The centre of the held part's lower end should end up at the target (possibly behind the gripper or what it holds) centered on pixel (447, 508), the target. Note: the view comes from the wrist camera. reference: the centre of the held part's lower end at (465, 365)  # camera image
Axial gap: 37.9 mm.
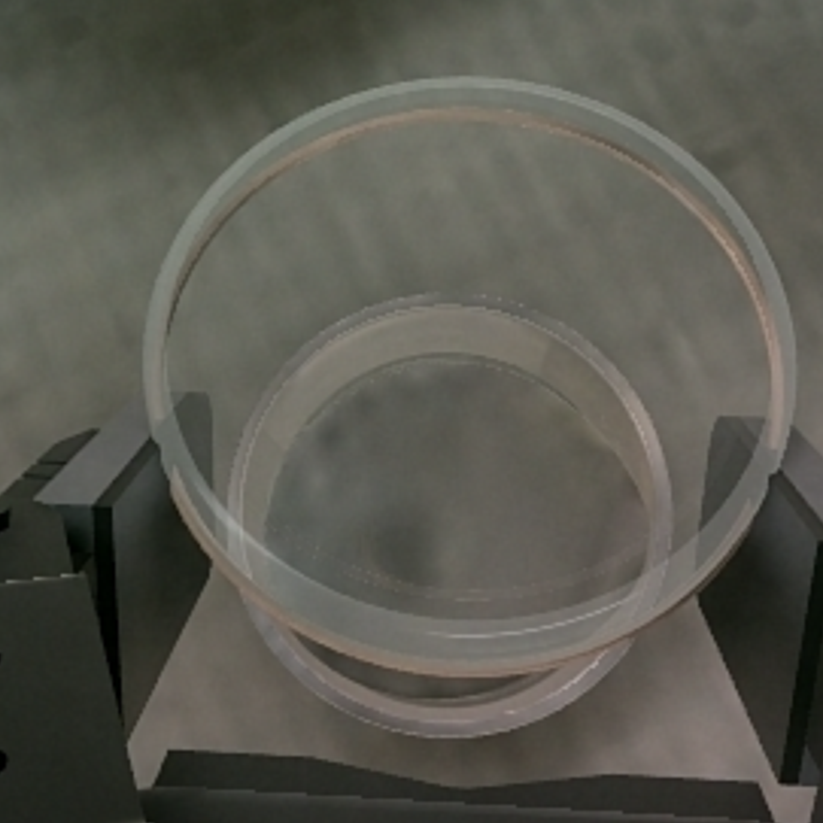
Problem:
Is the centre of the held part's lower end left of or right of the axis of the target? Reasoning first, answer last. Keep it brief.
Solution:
Lower end at (465, 365), target at (447, 508)
Gap along the axis ≈ 37.9 mm
Pushed straight on, it lands at (458, 427)
Its miss has a component of 11.5 px right
Scale that way ≈ 7.56 px/mm
Offset = 11.5 / 7.56 = 1.5 mm
Answer: right
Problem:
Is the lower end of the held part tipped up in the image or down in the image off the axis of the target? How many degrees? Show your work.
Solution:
Lower end at (465, 365)
10 mm back along its center line: (468, 314)
If it were straight, that would be at (467, 341)
The difference has a component of 28.0 px up in the image
At about 10.58 px/mm, that's 28.0 / 10.58 = 2.6 mm
Its back end leans asin(2.6 / 10) = 15° that way, so its lower end points down in the image
Answer: down, 15°
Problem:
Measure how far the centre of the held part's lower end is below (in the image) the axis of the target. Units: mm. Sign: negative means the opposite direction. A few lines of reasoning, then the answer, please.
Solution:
Lower end at (465, 365), target at (447, 508)
Gap along the axis ≈ 37.9 mm
Pushed straight on, it lands at (458, 427)
Its miss has a component of 81.4 px up in the image
Scale that way ≈ 7.49 px/mm
Offset = 81.4 / 7.49 = 10.9 mm
Answer: -10.9
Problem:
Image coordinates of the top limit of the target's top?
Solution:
(446, 288)
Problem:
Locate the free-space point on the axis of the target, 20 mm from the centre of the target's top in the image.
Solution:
(449, 492)
